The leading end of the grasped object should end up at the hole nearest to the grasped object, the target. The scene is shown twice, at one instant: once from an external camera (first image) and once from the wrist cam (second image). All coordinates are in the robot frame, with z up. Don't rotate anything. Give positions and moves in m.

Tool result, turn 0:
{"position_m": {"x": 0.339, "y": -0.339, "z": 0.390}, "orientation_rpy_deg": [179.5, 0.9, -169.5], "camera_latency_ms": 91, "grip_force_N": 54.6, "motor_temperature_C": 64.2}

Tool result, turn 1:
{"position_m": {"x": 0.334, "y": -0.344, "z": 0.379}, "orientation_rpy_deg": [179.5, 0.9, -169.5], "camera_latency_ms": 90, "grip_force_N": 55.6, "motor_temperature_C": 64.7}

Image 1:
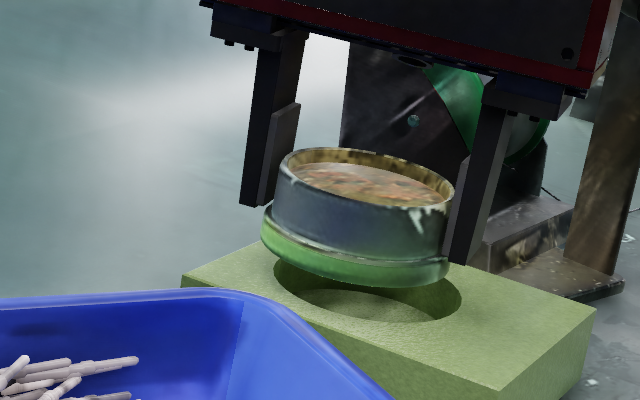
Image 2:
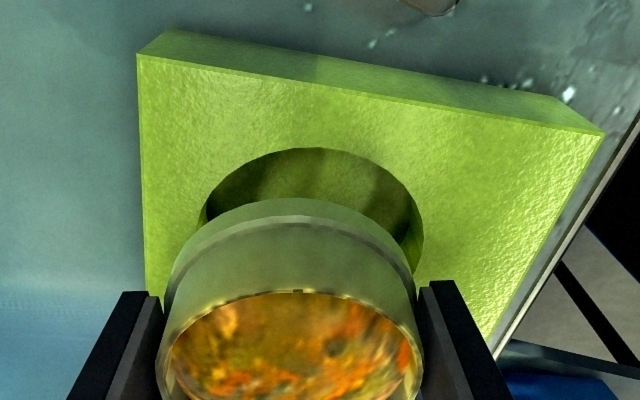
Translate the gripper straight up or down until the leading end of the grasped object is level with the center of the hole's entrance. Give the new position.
{"x": 0.334, "y": -0.344, "z": 0.365}

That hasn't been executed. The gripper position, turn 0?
{"x": 0.339, "y": -0.339, "z": 0.390}

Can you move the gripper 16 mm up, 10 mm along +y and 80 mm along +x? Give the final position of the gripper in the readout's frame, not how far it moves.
{"x": 0.414, "y": -0.334, "z": 0.395}

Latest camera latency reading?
90 ms
